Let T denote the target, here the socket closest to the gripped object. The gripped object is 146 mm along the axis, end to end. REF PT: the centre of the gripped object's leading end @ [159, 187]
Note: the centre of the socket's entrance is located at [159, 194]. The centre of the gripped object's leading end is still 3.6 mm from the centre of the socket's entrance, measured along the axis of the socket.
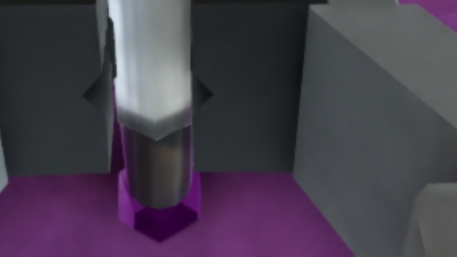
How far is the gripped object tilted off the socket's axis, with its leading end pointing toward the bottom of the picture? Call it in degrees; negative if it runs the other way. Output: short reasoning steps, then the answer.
Leading end at [159, 187]
20 mm back along its center line: [154, 54]
If it were straight, that would be at [153, 148]
The difference has a component of 100.0 px toward the top of the picture
At about 11.02 px/mm, that's 100.0 / 11.02 = 9.1 mm
Its back end leans asin(9.1 / 20) = 27° that way, so its leading end points toward the bottom of the picture
Final answer: 27
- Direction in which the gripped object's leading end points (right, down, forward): [-0.02, 0.76, 0.66]
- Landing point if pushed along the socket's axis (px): [160, 193]
